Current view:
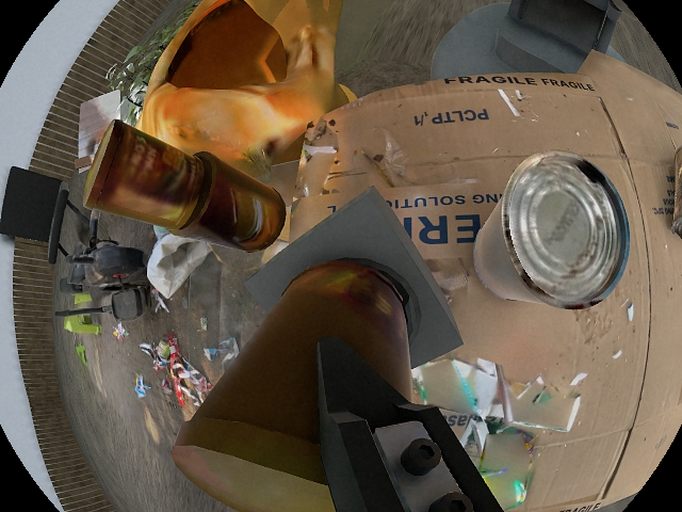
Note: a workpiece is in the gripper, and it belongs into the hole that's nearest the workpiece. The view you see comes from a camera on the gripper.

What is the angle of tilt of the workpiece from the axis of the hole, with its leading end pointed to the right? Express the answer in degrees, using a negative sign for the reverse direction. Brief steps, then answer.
Leading end at (343, 317)
50 mm back along its center line: (326, 381)
If it were straight, that would be at (324, 382)
The difference has a component of 1.1 px to the right
At about 2.45 px/mm, that's 1.1 / 2.45 = 0.4 mm
Its back end leans asin(0.4 / 50) = 0° that way
Answer: 0

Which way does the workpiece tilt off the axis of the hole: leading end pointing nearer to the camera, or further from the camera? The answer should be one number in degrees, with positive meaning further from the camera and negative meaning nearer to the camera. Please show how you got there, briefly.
If it were straight, the workpiece would be seen about 34° from end-on
It's seen about 33° from end-on
Its back end leans 34 - 33 = 1° nearer to the camera, so its leading end points further from the camera
Answer: 1

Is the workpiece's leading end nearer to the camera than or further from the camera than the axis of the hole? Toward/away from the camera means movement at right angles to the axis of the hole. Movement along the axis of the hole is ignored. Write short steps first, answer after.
Leading end at (343, 317), hole at (355, 319)
Gap along the axis ≈ 10.6 mm
Pushed straight in, it lands at (345, 308)
Its miss has a component of 8.3 px nearer to the camera
Scale that way ≈ 1.38 px/mm
Offset = 8.3 / 1.38 = 6.0 mm
Answer: Nearer

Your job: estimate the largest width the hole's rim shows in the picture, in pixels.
118 px

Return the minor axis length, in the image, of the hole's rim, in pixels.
97 px

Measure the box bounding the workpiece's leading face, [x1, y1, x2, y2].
[284, 259, 405, 363]

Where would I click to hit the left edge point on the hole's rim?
(297, 304)

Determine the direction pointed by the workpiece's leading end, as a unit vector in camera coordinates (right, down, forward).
[0.15, -0.32, 0.94]

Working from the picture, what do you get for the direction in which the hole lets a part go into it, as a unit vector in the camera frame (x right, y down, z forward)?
[0.16, -0.33, 0.93]

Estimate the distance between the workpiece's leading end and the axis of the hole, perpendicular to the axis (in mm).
9.3 mm
